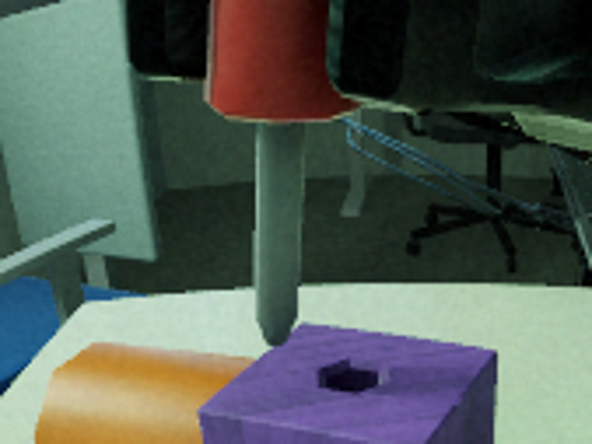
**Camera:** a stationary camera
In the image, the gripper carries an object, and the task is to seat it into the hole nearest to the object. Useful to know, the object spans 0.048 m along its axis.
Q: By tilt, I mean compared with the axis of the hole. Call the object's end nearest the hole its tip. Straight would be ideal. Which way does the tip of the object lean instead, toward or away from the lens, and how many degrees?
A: Away from the lens, 2°
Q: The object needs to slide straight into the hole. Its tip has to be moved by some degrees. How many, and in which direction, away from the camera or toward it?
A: 2 degrees, toward the camera.
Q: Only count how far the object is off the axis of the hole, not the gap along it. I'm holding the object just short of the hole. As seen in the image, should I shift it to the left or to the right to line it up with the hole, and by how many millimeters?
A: To the right, 7 mm
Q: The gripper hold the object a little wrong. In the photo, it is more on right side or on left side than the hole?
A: Left side
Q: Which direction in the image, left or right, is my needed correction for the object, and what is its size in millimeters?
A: Right, 7 mm
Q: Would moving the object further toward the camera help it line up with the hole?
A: Yes
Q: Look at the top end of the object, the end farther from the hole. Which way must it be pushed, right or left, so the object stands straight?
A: Left
